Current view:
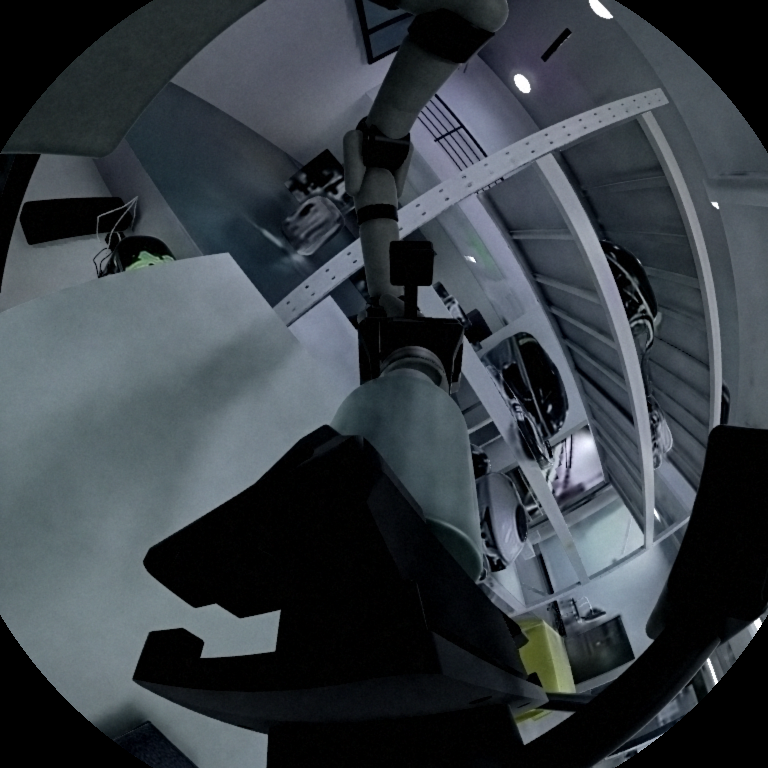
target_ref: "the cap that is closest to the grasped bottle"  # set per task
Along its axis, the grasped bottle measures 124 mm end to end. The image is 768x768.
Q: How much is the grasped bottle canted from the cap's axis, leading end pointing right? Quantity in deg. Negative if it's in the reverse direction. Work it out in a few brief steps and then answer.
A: Leading end at (406, 397)
50 mm back along its center line: (398, 444)
If it were straight, that would be at (405, 441)
The difference has a component of 6.6 px left
At about 1.95 px/mm, that's 6.6 / 1.95 = 3.4 mm
Its rear end leans asin(3.4 / 50) = 4° that way, so its leading end points right
=> +4
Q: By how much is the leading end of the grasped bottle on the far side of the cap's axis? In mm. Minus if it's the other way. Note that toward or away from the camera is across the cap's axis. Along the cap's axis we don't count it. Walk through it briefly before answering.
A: Leading end at (406, 397), cap at (412, 392)
Gap along the axis ≈ 13.8 mm
Pushed straight in, it lands at (406, 389)
Its miss has a component of 3.1 px to the near side
Scale that way ≈ 1.3 px/mm
Offset = 3.1 / 1.3 = 2.4 mm
=> -2.4
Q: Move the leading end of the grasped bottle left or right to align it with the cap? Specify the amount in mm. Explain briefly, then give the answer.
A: Leading end at (406, 397), cap at (412, 392)
Gap along the axis ≈ 13.8 mm
Pushed straight in, it lands at (406, 389)
Its miss has a component of 6.1 px left
Scale that way ≈ 1.44 px/mm
Offset = 6.1 / 1.44 = 4.2 mm
=> 4.2 mm right
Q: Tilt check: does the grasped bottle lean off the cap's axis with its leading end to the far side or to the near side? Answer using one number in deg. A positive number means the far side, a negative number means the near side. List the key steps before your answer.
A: If it were straight, the grasped bottle would be seen about 26° from end-on
It's seen about 29° from end-on
Its rear end leans 29 - 26 = 3° to the far side, so its leading end points to the near side
=> -3
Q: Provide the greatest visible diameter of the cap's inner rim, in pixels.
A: 67
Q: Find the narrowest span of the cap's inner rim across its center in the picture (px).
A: 60
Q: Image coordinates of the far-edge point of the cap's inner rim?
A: (412, 421)
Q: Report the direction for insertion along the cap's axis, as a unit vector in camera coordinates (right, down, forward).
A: [0.07, -0.40, 0.91]
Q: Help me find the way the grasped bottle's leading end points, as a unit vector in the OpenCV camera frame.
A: [0.14, -0.44, 0.89]
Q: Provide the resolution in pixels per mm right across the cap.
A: 1.4
